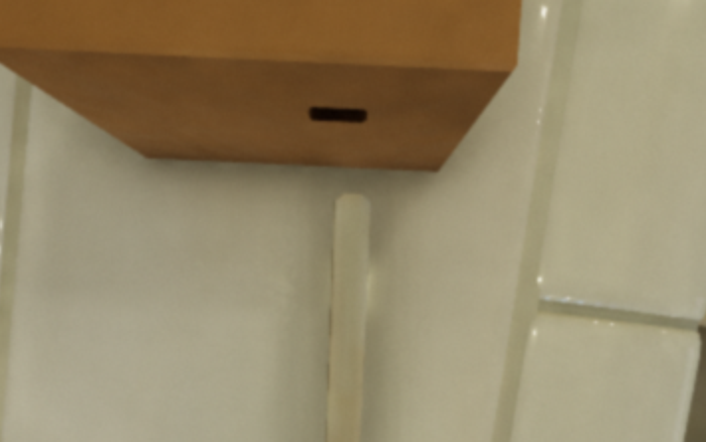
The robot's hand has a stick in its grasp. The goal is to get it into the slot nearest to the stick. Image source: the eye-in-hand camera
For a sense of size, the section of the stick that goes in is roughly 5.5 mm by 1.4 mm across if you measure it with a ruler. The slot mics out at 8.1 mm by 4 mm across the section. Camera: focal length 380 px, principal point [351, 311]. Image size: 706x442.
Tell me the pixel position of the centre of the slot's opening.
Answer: [337, 115]
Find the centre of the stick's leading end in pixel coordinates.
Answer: [352, 194]
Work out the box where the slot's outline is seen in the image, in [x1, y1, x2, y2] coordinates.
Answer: [308, 107, 367, 122]
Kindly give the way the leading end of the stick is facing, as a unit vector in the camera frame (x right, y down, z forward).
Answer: [0.05, -0.99, -0.14]
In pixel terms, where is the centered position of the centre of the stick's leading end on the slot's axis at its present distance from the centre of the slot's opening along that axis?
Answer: [334, 193]
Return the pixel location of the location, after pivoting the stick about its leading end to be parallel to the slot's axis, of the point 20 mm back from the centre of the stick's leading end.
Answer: [346, 336]
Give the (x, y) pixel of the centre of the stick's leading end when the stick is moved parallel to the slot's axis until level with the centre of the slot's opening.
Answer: [356, 116]
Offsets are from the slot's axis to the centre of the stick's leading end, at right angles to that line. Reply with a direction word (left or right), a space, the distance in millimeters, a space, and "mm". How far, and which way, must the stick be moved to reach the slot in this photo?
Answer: left 2.6 mm
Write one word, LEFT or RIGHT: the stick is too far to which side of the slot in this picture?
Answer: RIGHT
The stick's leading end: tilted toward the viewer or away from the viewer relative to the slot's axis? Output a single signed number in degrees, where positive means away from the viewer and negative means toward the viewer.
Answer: -5
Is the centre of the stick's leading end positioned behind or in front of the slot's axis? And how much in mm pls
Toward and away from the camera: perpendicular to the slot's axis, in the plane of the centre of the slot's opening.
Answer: behind, 0.1 mm
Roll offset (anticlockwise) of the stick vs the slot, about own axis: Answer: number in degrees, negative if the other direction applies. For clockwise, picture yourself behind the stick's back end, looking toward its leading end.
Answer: -6
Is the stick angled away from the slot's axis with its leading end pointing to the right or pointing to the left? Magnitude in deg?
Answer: 0°
